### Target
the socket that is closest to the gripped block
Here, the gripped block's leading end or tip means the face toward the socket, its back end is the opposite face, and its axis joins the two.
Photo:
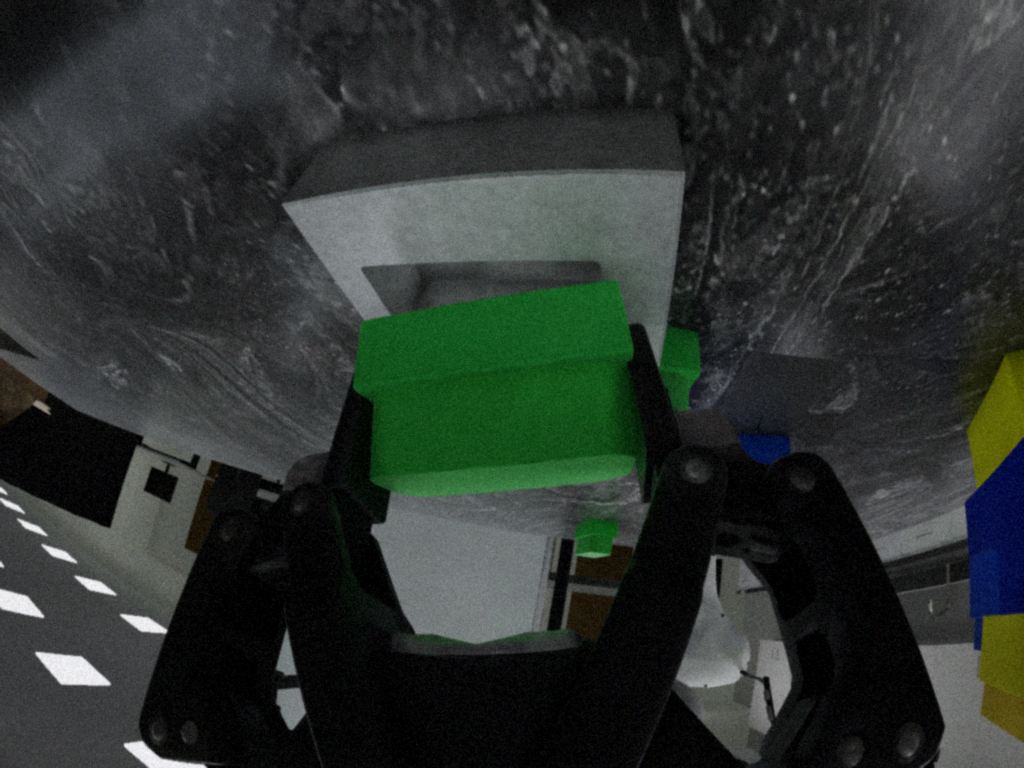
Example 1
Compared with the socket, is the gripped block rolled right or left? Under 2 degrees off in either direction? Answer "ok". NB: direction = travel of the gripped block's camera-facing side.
ok

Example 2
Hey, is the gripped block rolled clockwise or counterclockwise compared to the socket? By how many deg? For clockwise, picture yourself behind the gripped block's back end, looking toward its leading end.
clockwise, 1 degree

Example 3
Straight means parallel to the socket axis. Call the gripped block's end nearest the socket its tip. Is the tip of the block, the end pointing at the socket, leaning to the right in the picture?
No

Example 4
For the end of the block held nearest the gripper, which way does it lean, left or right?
right

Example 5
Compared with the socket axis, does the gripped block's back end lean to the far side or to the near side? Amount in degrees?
far side, 1 degree

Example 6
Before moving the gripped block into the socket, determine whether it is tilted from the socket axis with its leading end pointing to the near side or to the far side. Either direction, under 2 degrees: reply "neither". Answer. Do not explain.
neither

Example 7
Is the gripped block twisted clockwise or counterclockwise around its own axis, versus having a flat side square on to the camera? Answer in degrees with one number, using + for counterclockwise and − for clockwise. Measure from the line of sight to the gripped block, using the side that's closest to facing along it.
11

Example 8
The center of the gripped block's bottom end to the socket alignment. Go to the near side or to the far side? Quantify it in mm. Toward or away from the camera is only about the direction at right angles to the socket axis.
far side, 2.6 mm

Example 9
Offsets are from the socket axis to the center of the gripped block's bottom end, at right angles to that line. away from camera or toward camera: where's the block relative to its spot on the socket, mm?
toward camera, 2.6 mm

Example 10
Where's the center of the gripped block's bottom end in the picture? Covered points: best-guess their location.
(496, 332)

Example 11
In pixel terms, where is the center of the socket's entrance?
(484, 302)

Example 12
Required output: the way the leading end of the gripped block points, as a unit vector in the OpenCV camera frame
[-0.06, -0.91, 0.41]

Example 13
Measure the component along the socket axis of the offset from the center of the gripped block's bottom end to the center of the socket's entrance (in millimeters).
10.2 mm

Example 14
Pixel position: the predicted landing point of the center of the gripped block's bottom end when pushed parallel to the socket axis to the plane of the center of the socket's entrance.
(503, 301)
